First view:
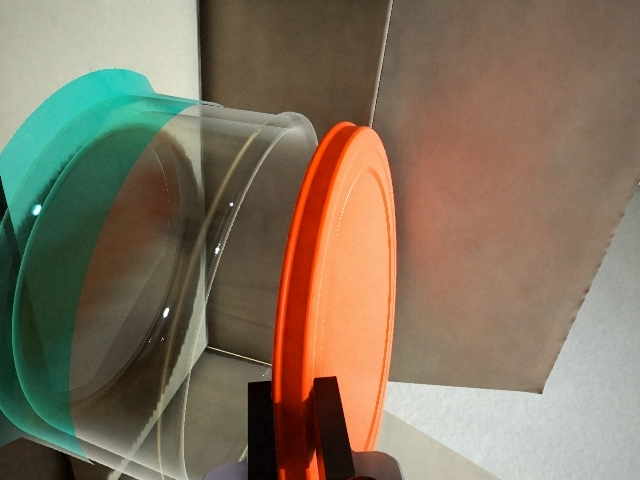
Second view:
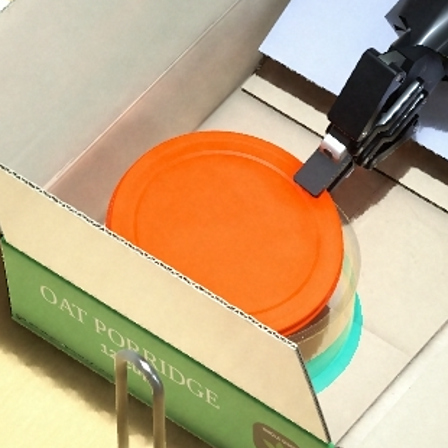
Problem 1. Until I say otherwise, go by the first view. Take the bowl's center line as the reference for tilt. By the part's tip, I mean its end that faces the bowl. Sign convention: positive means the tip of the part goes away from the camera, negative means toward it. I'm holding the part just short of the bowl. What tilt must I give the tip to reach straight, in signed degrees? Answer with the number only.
-9
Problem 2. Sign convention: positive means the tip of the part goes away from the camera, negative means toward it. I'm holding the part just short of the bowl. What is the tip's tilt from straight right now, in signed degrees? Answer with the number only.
9
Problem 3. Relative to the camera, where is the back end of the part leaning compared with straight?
Toward the camera
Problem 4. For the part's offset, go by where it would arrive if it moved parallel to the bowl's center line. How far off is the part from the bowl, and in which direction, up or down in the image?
2.5 mm up
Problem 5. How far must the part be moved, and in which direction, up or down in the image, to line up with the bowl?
2.5 mm down
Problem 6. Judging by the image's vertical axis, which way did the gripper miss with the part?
Up
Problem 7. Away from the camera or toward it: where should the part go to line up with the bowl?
Toward it
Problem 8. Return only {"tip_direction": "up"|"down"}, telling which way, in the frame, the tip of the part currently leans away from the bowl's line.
{"tip_direction": "down"}
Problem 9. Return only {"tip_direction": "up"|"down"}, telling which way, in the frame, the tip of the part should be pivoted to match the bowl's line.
{"tip_direction": "up"}
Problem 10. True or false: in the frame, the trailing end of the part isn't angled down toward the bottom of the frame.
True
